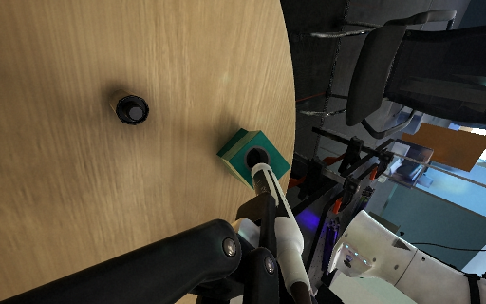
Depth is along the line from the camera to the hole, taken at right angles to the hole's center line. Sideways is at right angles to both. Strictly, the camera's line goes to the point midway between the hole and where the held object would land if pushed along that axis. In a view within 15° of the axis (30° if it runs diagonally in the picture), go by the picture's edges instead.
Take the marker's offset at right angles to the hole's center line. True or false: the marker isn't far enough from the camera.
False
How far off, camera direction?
6.2 mm too far from the camera.
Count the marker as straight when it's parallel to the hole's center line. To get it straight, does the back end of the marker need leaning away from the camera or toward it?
Away from the camera
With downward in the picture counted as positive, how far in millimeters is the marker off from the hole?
+9.6 mm
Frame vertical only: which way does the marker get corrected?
Toward the top
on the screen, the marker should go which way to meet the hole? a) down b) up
b
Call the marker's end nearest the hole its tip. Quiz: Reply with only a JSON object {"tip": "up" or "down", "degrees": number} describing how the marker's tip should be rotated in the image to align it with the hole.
{"tip": "down", "degrees": 15}
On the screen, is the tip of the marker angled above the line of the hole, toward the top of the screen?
Yes
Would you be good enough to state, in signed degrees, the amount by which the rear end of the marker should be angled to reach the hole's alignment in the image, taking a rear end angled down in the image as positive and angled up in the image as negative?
-15°
